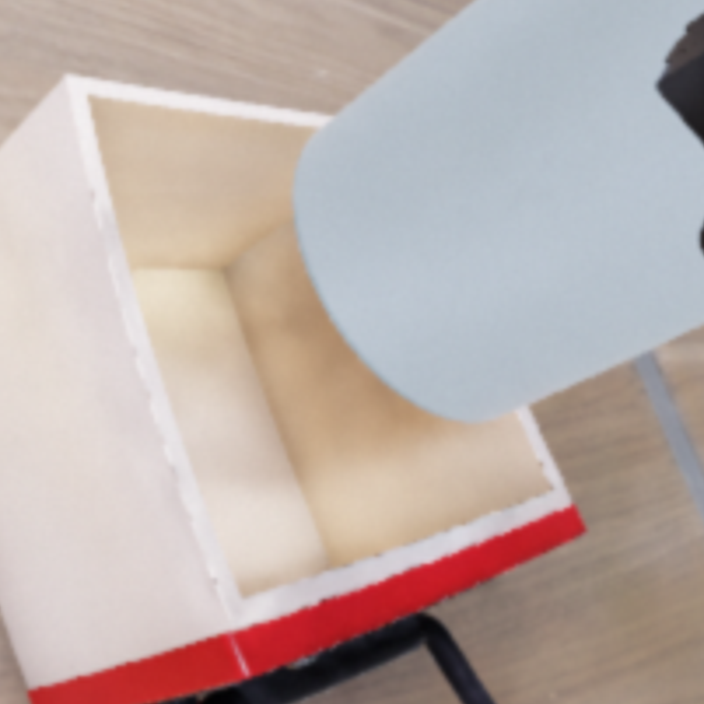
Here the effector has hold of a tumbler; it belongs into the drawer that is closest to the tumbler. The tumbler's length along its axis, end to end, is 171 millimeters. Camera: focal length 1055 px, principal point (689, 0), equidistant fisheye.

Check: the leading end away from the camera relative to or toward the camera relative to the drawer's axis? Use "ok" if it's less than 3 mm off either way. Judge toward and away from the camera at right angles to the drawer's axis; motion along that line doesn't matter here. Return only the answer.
Away
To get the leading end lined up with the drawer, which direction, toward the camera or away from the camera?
Toward
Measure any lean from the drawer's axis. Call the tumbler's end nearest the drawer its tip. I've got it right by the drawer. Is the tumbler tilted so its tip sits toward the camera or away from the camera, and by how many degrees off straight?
Tip toward the camera, 3°
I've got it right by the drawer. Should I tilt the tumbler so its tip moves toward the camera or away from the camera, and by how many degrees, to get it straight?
Tip away from the camera, 3°
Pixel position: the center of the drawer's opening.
(334, 321)
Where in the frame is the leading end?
(415, 269)
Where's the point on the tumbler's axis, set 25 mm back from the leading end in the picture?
(502, 215)
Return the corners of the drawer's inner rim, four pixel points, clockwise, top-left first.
(85, 91), (403, 137), (552, 491), (240, 601)
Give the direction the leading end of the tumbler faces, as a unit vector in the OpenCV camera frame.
[-0.81, 0.54, 0.21]
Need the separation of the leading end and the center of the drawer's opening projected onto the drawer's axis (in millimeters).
23.1 mm
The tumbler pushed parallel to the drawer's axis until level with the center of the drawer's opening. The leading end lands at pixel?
(346, 312)
